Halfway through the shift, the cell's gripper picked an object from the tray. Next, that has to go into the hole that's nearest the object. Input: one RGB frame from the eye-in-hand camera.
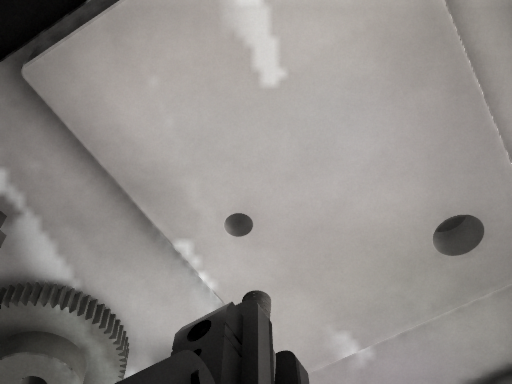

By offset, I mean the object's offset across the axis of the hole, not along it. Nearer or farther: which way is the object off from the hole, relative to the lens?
Farther
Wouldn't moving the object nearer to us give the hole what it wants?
Yes
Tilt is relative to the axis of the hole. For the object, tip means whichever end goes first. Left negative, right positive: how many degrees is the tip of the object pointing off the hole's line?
7°
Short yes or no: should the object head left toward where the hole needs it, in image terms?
Yes
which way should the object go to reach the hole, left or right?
left
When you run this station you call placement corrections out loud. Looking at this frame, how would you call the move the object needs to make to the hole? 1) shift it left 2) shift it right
1
